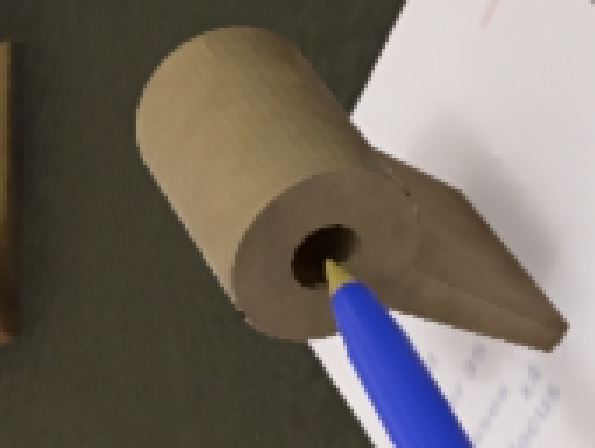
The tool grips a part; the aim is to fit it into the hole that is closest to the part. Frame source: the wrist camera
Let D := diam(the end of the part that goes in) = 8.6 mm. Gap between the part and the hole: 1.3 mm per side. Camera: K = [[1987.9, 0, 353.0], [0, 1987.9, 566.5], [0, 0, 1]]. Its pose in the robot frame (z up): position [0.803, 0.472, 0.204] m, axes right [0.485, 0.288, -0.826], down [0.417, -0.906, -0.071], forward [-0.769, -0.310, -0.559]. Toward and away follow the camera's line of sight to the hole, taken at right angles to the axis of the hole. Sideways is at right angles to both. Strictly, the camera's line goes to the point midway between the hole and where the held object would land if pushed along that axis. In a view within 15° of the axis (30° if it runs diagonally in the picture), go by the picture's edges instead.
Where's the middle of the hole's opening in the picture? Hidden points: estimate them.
(326, 257)

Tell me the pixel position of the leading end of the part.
(328, 262)

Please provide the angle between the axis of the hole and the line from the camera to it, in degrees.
41°

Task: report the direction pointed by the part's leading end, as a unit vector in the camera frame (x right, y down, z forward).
[-0.30, -0.63, 0.72]

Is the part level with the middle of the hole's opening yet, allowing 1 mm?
yes

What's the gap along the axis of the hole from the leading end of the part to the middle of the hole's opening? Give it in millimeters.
0.8 mm

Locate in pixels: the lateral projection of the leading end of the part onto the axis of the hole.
(328, 260)

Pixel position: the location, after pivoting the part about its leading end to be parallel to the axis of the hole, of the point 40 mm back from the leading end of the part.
(445, 431)

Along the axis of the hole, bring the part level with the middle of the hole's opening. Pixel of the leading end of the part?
(326, 259)

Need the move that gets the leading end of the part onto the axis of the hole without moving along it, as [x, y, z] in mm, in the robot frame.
[0.1, 0.2, 0.0]

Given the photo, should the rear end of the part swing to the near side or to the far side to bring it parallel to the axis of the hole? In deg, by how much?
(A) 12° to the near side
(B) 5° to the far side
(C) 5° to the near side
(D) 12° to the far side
B

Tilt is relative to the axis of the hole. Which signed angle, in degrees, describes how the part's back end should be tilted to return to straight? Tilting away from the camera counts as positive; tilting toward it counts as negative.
+5°

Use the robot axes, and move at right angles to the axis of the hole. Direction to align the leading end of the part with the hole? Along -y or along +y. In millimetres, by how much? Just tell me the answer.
+y, 0.2 mm

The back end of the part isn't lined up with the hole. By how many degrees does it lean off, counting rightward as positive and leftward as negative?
-3°

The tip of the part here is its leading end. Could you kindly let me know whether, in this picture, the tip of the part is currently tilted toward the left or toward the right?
The tip is tilted toward the right.

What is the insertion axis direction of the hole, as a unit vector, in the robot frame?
[-0.96, 0.27, 0.00]
